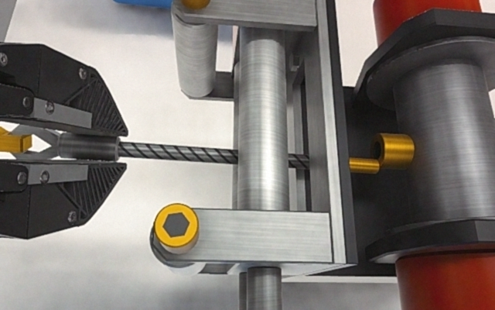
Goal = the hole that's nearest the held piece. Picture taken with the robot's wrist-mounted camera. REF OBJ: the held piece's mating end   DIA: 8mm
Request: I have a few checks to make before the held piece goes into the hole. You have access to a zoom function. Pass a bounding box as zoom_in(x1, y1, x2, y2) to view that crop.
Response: zoom_in(330, 120, 430, 220)
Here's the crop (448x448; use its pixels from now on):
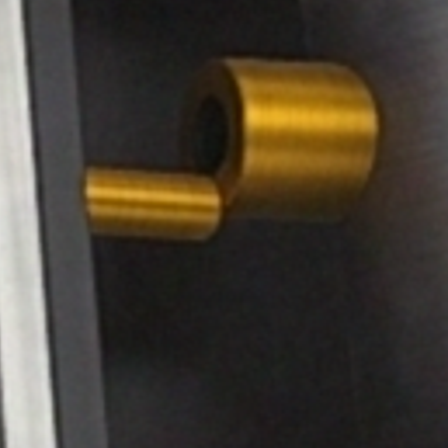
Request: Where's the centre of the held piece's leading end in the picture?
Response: (208, 208)
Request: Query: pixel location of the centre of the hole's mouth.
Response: (210, 137)
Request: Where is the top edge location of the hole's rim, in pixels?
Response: (212, 100)
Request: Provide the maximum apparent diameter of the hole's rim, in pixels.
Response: 74
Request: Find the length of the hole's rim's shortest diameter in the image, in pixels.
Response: 31
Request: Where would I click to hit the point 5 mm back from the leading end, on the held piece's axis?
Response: (171, 206)
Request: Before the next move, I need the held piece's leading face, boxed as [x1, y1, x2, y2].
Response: [193, 176, 224, 240]
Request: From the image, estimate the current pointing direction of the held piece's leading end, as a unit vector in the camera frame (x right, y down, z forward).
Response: [0.98, 0.07, 0.17]
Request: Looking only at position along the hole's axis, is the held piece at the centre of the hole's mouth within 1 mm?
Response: yes
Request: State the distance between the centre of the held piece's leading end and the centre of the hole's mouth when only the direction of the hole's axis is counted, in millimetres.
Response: 0.5
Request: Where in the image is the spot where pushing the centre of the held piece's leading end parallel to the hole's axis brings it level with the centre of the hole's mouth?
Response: (212, 208)
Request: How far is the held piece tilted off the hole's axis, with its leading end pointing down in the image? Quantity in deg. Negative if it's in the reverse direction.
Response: 1
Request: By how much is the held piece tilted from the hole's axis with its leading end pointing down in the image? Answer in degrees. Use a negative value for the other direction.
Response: 1
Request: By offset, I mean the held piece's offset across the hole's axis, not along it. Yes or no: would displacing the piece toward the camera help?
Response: No
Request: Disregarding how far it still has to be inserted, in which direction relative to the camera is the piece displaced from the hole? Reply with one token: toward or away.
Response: toward
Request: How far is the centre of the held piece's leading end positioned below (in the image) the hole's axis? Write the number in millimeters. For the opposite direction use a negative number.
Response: 9.0
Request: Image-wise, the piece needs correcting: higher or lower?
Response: Higher
